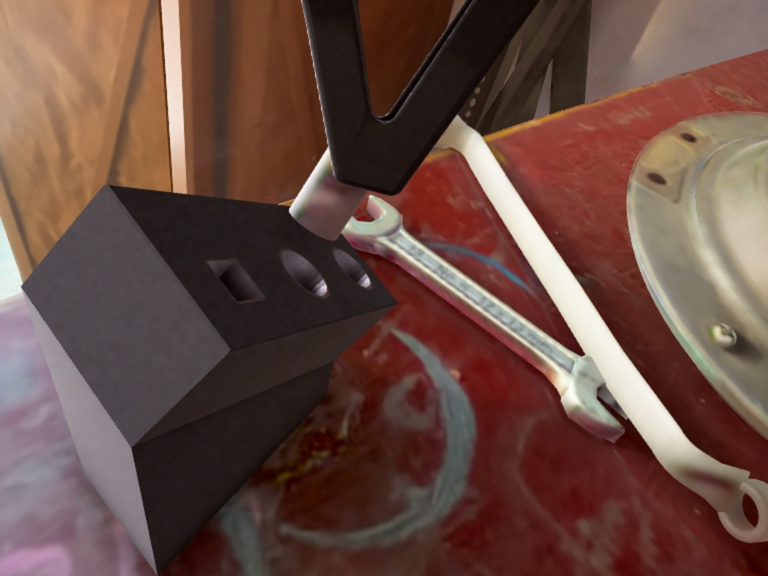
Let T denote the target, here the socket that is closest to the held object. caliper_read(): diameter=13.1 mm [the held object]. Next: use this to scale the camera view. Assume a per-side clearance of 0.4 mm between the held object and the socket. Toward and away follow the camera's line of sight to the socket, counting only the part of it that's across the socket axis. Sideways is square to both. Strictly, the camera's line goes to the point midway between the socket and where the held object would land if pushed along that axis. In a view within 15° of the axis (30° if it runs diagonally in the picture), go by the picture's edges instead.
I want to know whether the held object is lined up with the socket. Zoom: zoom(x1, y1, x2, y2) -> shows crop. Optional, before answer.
zoom(190, 180, 370, 360)
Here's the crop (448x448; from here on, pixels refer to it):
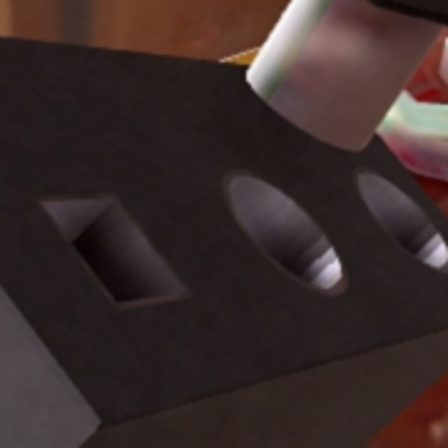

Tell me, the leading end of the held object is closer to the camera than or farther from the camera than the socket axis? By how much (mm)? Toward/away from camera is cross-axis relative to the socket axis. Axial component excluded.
4.4 mm farther

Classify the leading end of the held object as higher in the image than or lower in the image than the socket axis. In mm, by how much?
6.8 mm higher

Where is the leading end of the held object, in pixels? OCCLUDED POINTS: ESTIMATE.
(306,109)

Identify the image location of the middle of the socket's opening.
(286,231)

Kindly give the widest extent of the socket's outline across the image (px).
148

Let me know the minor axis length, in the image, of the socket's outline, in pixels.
55

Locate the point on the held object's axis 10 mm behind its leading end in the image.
(362,23)

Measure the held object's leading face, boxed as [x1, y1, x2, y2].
[246, 68, 364, 151]

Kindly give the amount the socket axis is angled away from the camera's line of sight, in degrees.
68

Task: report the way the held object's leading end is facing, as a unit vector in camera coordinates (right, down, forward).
[-0.56, 0.77, 0.30]

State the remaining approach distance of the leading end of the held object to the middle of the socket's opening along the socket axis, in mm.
8.5 mm

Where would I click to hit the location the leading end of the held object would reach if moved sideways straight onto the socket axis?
(347,172)

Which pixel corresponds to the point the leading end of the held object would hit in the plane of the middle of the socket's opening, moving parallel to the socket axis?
(247,168)

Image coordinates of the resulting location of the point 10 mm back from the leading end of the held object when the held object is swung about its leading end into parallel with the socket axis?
(378,37)
